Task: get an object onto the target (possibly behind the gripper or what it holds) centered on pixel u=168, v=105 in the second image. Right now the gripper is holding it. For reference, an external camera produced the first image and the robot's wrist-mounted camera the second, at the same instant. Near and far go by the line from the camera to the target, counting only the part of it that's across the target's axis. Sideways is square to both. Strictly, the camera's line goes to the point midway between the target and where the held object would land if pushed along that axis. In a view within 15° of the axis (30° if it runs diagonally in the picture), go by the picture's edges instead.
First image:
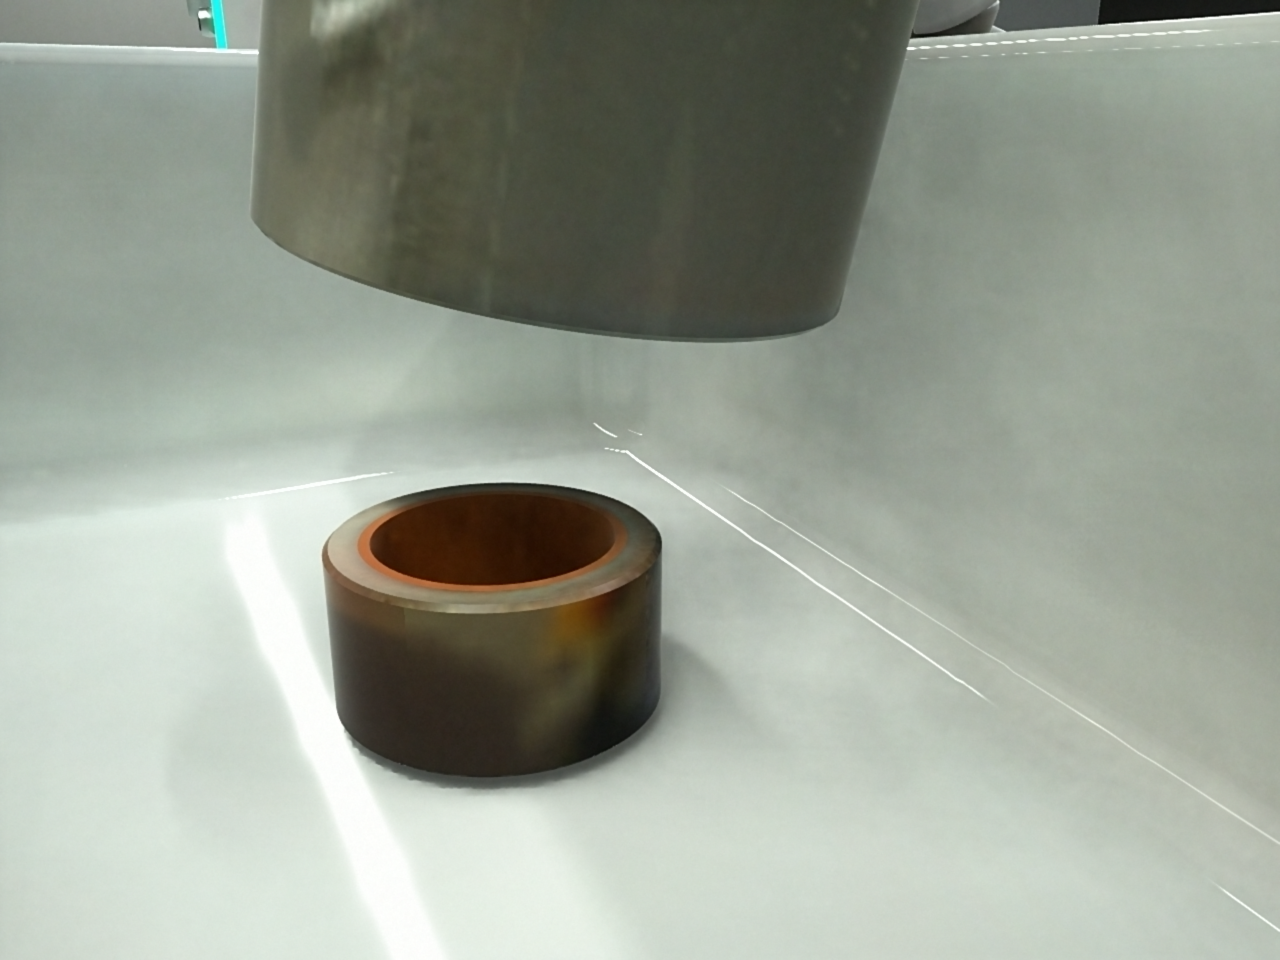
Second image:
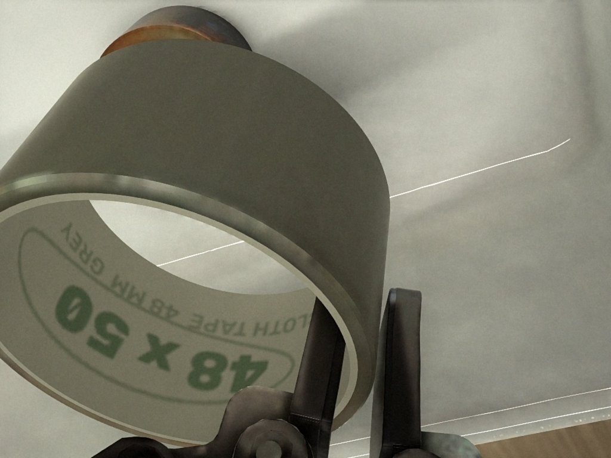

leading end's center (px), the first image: (556, 251)
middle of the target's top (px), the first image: (492, 535)
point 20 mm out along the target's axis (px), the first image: (486, 397)
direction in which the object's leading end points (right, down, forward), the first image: [-0.18, 0.91, 0.38]
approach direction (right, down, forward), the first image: [0.00, 0.95, 0.32]
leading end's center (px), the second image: (221, 194)
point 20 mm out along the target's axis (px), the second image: (149, 132)
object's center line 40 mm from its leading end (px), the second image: (173, 314)
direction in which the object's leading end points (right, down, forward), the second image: [0.16, -0.68, 0.72]
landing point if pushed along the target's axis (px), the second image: (244, 135)
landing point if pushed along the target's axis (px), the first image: (561, 483)
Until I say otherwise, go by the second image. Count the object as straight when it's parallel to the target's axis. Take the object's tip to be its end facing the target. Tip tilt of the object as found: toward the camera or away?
As found, the tip is tilted 11° toward the camera.
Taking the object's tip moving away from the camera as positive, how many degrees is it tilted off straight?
-11°
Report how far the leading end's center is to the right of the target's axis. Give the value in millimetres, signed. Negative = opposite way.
23.9
